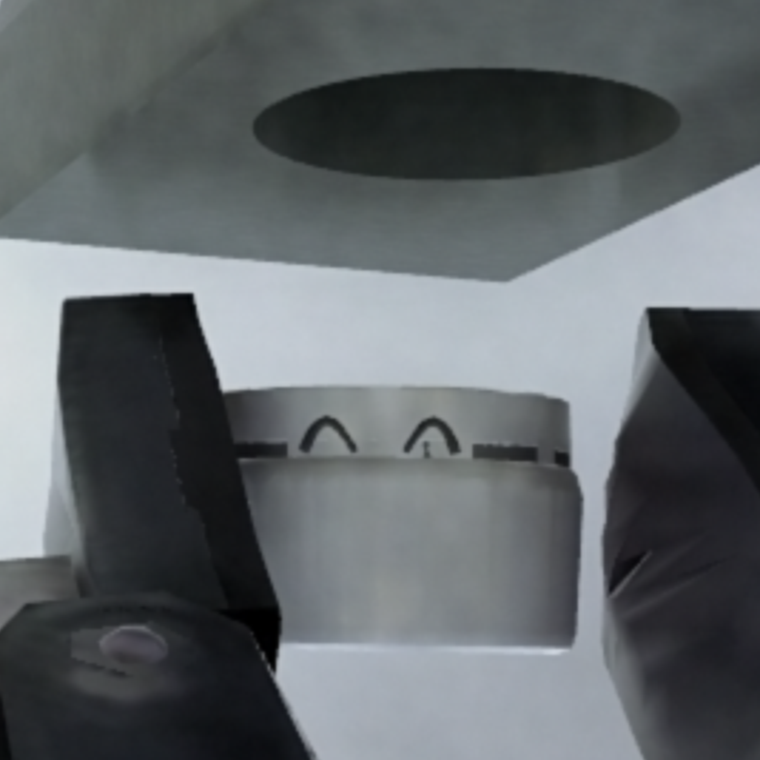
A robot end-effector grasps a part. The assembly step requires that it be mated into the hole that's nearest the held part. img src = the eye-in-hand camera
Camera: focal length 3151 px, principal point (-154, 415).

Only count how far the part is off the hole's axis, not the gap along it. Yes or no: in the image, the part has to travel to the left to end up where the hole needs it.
No
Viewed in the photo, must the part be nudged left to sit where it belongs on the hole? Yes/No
No
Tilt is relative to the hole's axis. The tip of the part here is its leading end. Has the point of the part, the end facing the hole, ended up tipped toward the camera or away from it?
Toward the camera
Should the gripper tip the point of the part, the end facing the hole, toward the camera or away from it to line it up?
Away from it
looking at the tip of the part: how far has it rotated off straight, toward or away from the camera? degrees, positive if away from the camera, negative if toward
-6°
